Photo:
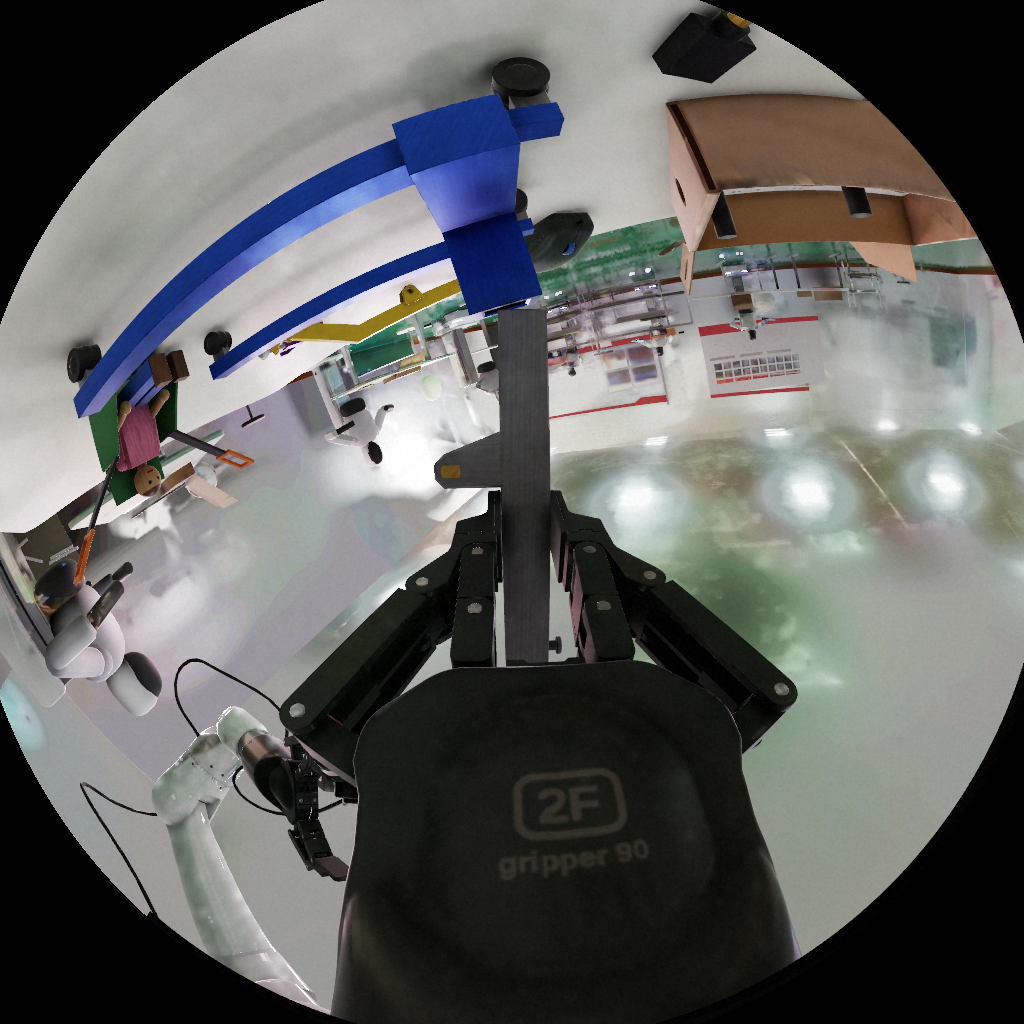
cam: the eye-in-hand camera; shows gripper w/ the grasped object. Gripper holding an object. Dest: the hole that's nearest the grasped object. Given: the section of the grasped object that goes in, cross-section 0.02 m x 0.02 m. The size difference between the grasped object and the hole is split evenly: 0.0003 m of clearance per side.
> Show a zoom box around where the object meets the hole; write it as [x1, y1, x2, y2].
[410, 220, 670, 480]
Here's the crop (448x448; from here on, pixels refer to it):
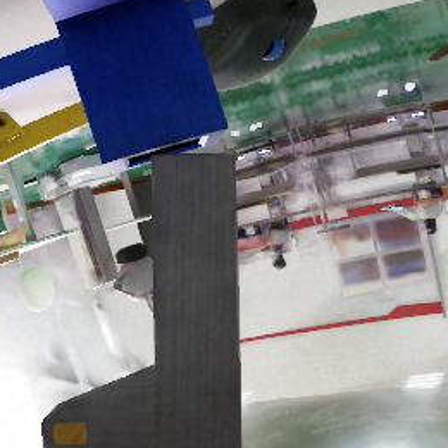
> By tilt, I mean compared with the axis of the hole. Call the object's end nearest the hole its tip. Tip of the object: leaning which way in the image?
Right
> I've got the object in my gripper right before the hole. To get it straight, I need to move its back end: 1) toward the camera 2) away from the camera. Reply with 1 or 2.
2
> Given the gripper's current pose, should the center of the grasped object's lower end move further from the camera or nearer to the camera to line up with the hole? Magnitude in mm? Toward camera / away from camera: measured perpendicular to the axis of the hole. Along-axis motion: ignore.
Hard to tell from this view: probably between 5 mm nearer and 13 mm further. A closer look or another angle would help.
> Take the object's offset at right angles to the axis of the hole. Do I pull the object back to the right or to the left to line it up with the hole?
left
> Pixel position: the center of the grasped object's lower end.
(191, 165)
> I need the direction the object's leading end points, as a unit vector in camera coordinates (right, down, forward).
[-0.02, -0.98, -0.18]
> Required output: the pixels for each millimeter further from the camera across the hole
0.4
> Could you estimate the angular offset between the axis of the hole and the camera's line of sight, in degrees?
84
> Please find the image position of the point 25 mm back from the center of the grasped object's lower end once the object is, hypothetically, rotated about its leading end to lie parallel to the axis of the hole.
(219, 257)
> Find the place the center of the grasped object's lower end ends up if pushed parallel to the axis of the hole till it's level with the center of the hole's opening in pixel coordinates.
(184, 142)
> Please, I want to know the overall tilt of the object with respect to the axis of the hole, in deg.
21
